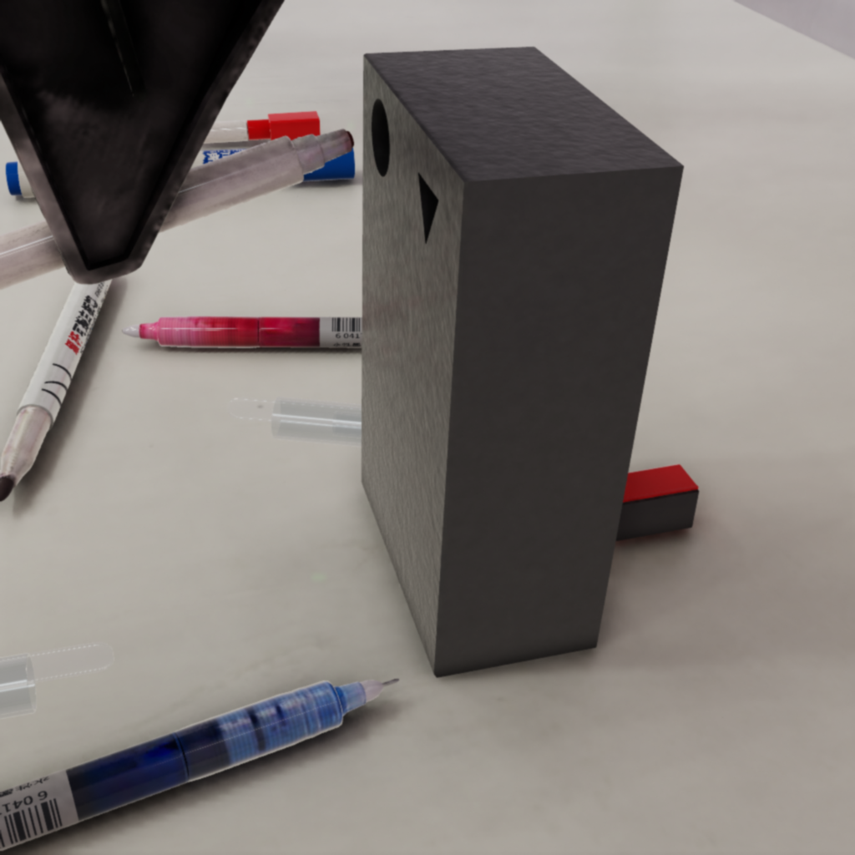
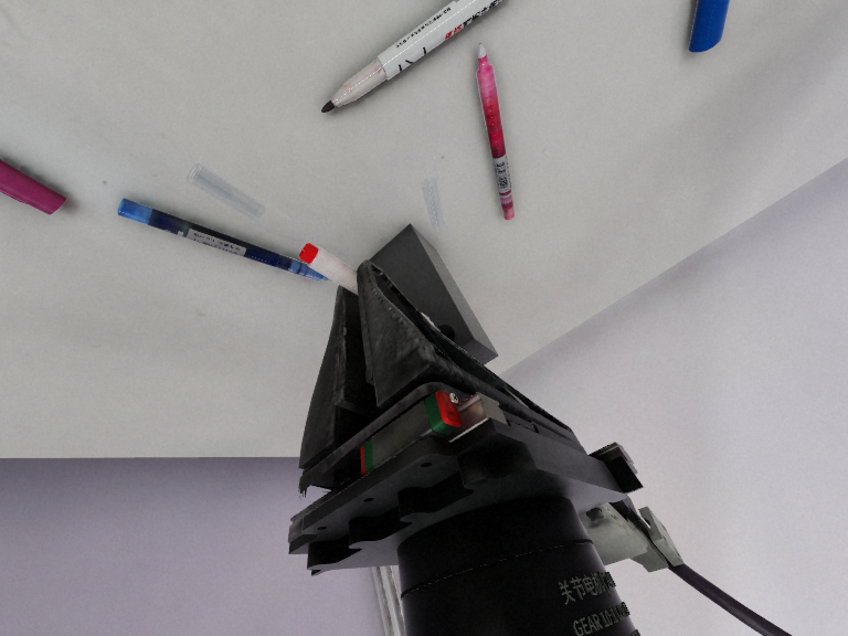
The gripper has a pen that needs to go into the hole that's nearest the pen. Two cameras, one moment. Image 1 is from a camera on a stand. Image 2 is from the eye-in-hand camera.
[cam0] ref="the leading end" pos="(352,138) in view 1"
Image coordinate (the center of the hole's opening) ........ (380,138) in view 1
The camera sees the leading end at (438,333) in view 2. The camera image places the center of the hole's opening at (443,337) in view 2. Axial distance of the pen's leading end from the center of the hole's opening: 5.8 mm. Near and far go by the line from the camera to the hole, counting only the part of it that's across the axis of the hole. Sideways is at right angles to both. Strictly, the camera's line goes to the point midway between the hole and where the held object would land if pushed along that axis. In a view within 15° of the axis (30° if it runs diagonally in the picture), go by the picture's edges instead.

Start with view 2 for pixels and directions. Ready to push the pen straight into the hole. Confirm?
No. Tilt the pen's tail end 15° closer to the camera, pivoting on its leading end. Then slide it straight in.
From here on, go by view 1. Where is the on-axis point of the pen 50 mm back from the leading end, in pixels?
(115,222)
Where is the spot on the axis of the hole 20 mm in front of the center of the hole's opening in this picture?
(282,143)
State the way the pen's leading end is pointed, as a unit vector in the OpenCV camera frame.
[0.91, -0.38, 0.19]
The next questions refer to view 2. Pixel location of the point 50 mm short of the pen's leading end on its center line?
(369,290)
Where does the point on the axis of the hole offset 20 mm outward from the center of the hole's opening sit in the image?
(424,326)
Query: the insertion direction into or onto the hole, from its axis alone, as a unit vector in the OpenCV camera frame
[0.55, 0.34, 0.77]
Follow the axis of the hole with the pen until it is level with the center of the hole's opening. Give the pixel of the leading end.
(443,336)
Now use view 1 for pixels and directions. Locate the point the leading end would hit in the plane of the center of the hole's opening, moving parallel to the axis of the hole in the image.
(379,136)
